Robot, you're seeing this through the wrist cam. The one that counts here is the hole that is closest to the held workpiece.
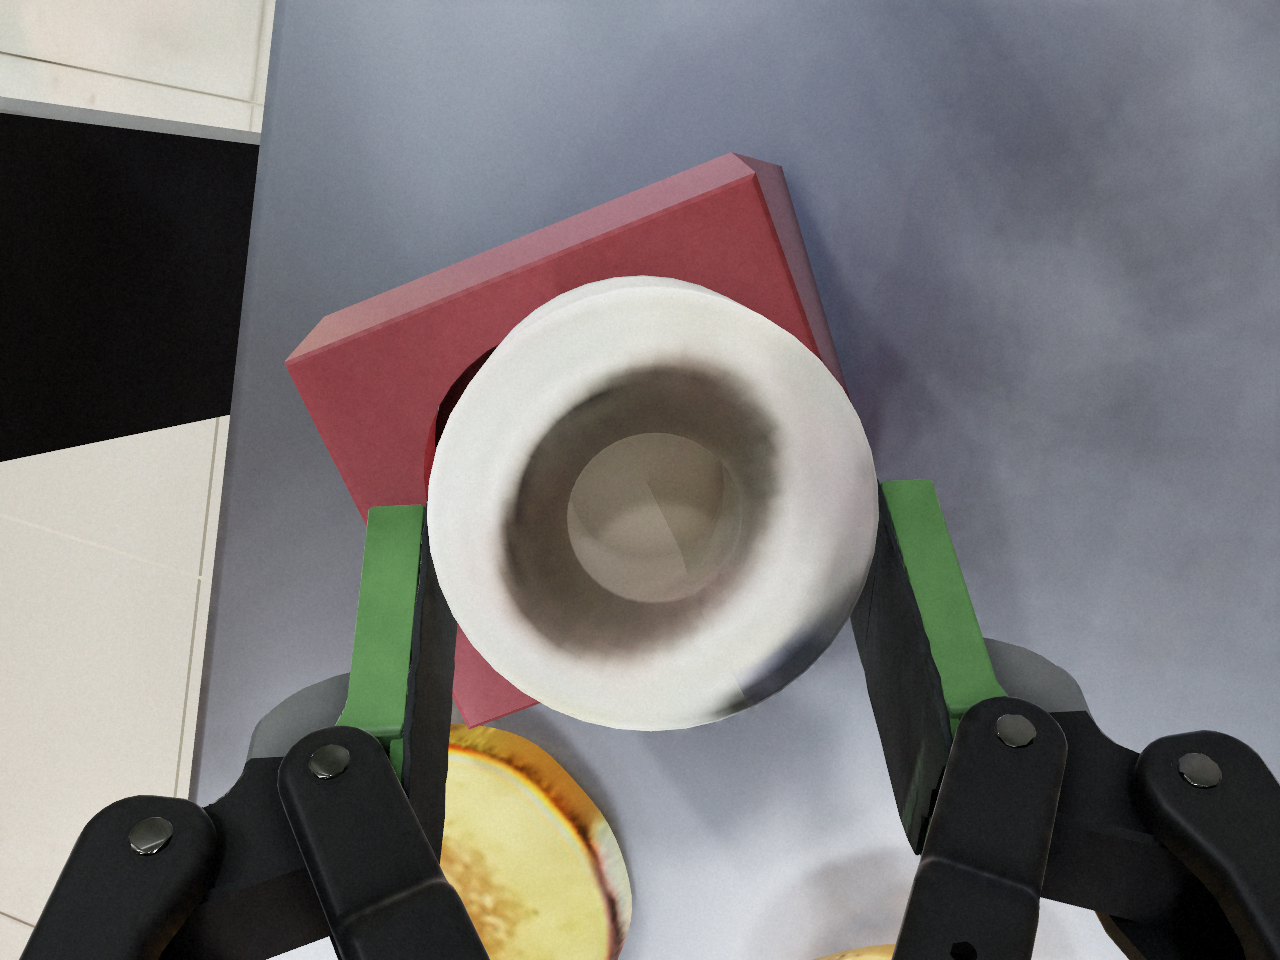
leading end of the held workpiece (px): (640, 455)
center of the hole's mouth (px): (581, 476)
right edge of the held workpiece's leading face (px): (817, 444)
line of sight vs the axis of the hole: 19°
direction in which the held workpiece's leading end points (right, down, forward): [-0.04, -0.19, 0.98]
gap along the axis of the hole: 38 mm
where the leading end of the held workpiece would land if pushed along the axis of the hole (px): (632, 391)
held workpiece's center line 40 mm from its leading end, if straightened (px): (653, 549)

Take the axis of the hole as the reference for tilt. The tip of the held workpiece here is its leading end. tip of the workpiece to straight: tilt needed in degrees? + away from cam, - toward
-8°

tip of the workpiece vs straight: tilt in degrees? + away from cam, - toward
+8°

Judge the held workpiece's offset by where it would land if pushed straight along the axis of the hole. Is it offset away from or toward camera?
Toward

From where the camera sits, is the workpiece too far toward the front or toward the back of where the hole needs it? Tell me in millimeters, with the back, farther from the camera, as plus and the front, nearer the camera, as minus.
-16 mm
